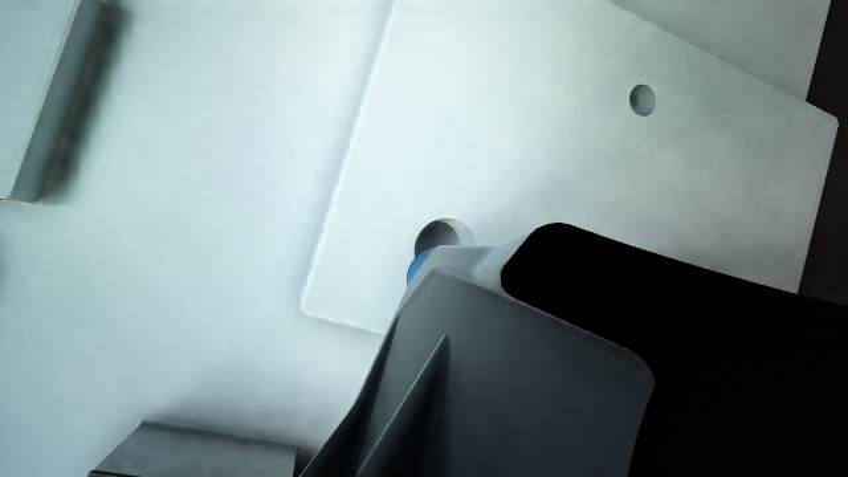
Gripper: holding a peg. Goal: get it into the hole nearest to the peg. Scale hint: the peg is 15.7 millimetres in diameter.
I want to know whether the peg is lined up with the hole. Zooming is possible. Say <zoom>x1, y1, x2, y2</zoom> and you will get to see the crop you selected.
<zoom>370, 160, 590, 380</zoom>
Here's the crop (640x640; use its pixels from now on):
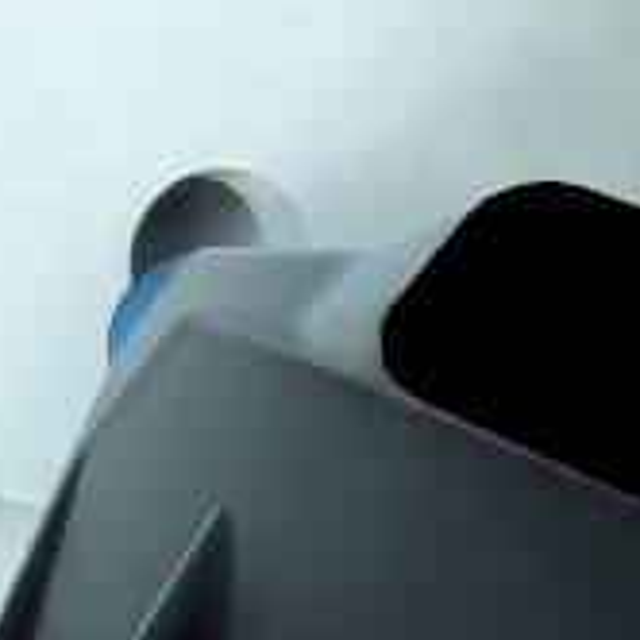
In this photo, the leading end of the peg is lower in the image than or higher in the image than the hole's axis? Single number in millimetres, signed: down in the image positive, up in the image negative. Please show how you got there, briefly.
Leading end at [195, 343], hole at [224, 264]
Gap along the axis ≈ 1.2 mm
Pushed straight in, it lands at [192, 342]
Its miss has a component of 83.9 px down in the image
Scale that way ≈ 11.39 px/mm
Offset = 83.9 / 11.39 = 7.4 mm
Answer: 7.4
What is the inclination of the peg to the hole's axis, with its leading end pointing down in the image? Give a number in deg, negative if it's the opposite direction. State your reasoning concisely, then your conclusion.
Leading end at [195, 343]
10 mm back along its center line: [227, 363]
If it were straight, that would be at [228, 358]
The difference has a component of 5.1 px down in the image
At about 12.92 px/mm, that's 5.1 / 12.92 = 0.4 mm
Its rear end leans asin(0.4 / 10) = 2° that way, so its leading end points up in the image
Answer: -2
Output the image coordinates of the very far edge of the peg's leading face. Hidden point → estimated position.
[278, 368]
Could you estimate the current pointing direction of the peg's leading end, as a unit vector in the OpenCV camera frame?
[-0.21, -0.05, 0.98]
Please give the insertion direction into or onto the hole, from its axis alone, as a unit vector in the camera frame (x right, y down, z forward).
[-0.22, -0.01, 0.98]
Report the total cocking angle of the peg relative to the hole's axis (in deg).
2
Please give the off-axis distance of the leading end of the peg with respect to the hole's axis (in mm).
7.4
